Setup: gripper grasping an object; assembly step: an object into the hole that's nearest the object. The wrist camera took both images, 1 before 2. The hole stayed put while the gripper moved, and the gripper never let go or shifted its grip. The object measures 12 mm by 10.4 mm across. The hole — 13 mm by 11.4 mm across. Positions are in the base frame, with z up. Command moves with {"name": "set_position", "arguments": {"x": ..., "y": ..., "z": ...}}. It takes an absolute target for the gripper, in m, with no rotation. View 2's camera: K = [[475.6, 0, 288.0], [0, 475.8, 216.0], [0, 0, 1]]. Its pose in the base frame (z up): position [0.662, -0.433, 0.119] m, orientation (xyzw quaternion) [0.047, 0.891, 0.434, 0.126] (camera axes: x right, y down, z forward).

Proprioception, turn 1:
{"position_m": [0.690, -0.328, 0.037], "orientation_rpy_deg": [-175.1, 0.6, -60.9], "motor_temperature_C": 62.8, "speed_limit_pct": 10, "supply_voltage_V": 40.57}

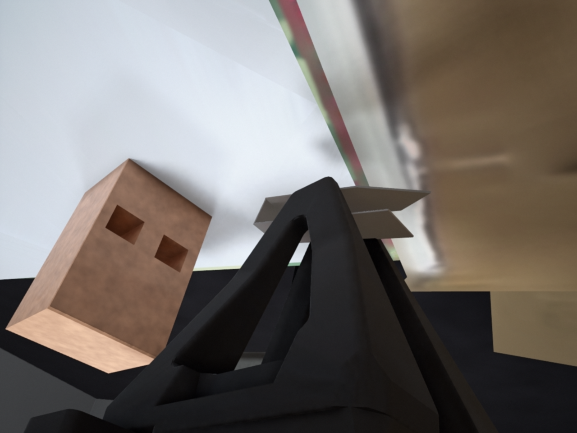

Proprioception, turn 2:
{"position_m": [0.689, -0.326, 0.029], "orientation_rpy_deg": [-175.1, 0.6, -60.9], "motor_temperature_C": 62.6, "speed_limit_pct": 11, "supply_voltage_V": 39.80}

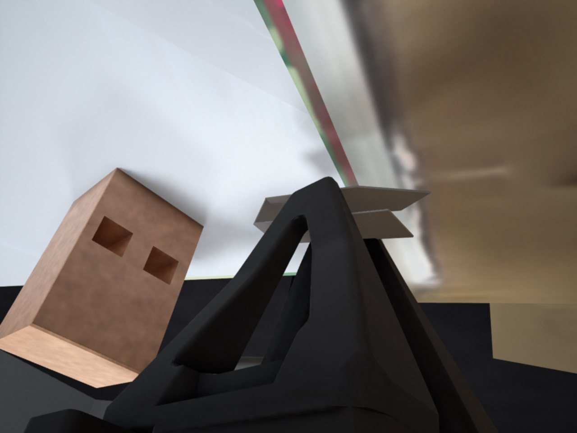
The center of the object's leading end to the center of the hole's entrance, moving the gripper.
{"name": "set_position", "arguments": {"x": 0.743, "y": -0.295, "z": 0.030}}
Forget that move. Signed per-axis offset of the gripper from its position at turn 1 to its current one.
[-0.001, 0.002, -0.008]
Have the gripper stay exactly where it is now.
{"name": "set_position", "arguments": {"x": 0.689, "y": -0.326, "z": 0.029}}
